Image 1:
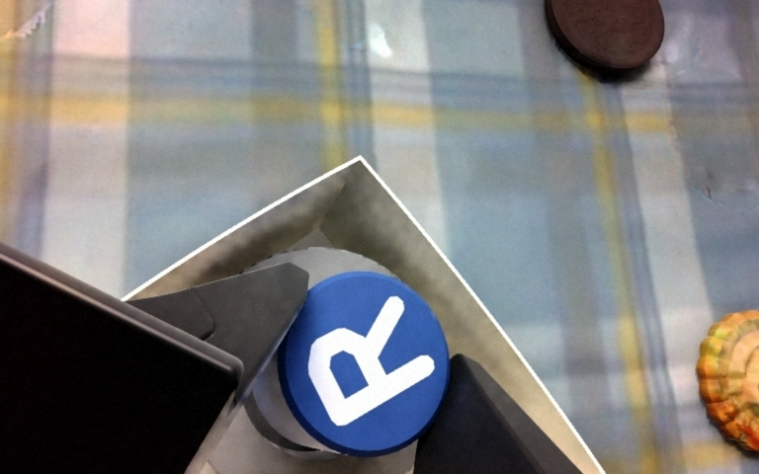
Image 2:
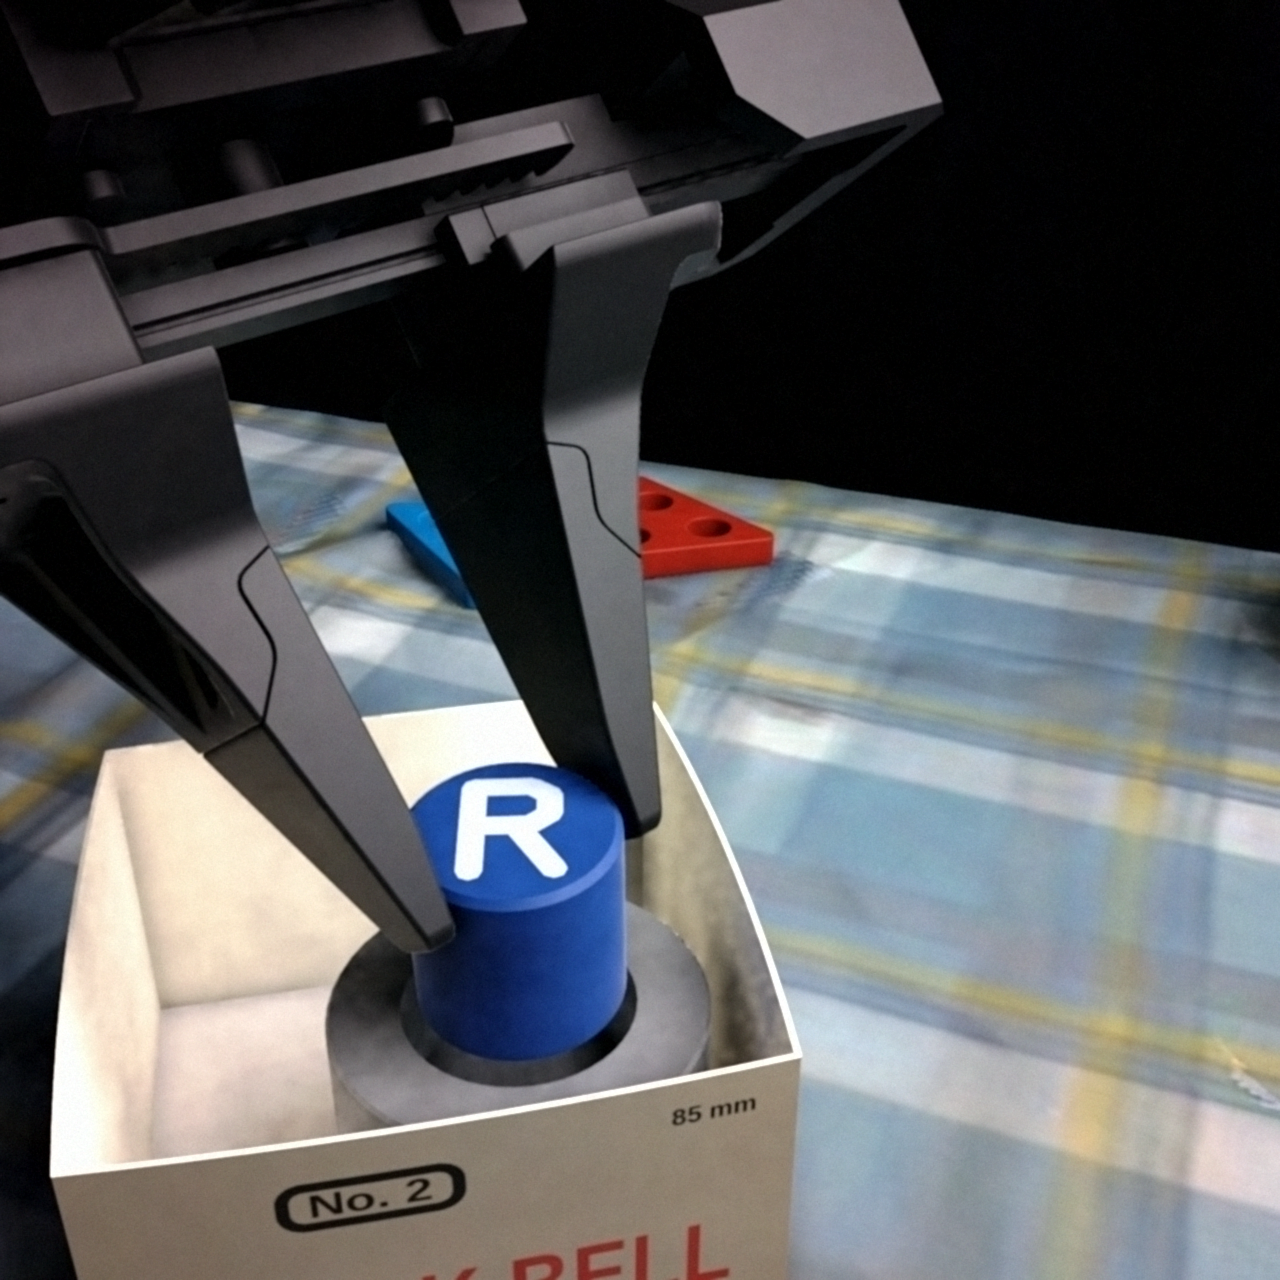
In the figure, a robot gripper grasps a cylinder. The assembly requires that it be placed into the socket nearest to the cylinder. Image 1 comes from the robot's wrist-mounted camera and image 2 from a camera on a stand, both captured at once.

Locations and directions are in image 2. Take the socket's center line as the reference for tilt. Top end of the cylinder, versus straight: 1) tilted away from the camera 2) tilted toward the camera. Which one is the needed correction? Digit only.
1
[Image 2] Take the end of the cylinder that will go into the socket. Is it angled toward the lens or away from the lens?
Away from the lens
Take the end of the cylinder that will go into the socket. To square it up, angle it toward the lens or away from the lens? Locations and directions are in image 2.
Toward the lens
